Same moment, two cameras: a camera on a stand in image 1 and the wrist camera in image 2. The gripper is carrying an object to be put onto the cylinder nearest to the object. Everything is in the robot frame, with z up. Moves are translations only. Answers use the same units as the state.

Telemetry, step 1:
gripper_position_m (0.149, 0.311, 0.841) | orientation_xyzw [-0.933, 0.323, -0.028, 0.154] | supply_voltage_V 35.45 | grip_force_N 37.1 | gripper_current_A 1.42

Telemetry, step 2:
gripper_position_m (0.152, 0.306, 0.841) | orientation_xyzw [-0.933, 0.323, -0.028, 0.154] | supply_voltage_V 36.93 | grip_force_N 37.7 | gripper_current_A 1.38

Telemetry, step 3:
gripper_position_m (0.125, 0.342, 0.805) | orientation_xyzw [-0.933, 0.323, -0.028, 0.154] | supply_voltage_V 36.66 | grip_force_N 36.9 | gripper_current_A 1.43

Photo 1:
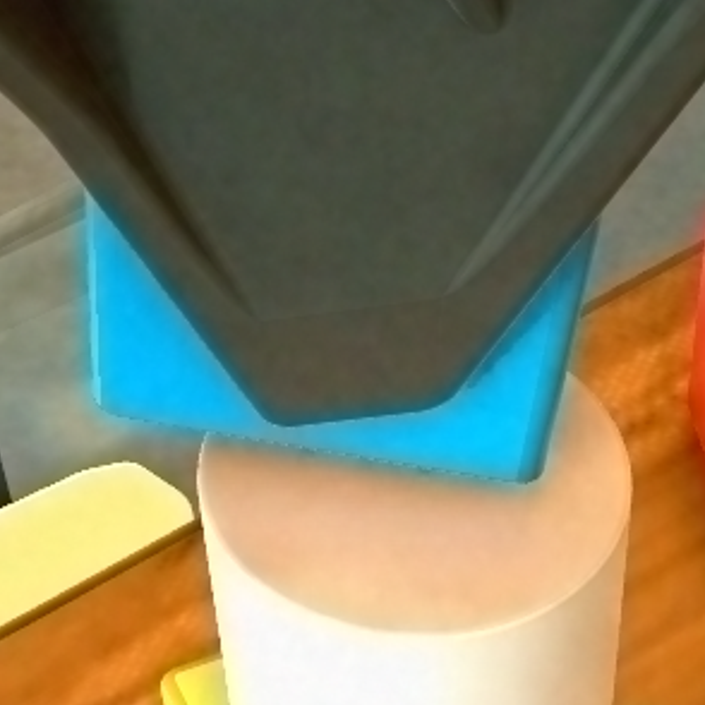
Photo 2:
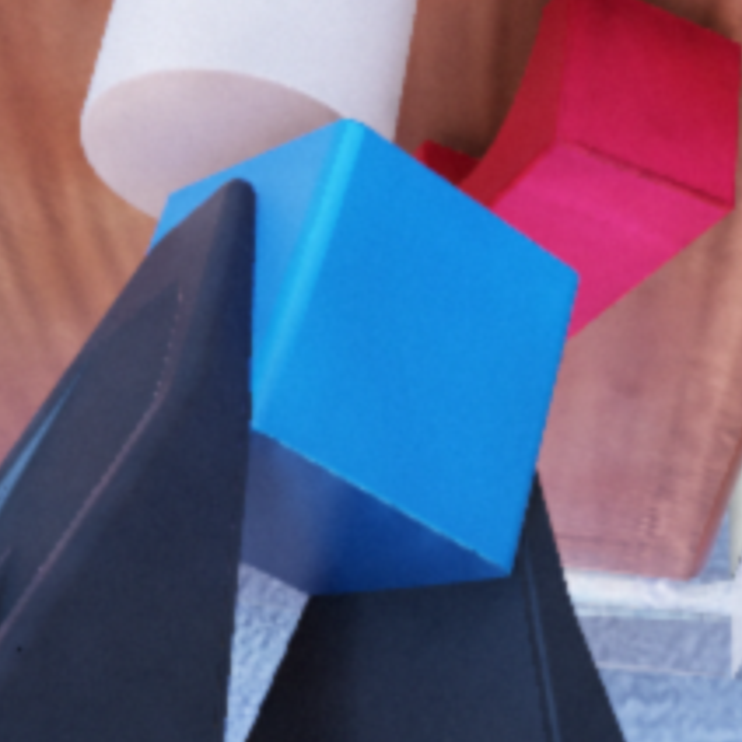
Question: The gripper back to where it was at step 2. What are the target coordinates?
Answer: (0.152, 0.306, 0.841)
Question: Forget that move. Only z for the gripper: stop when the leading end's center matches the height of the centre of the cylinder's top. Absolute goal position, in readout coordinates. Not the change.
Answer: (0.125, 0.342, 0.802)
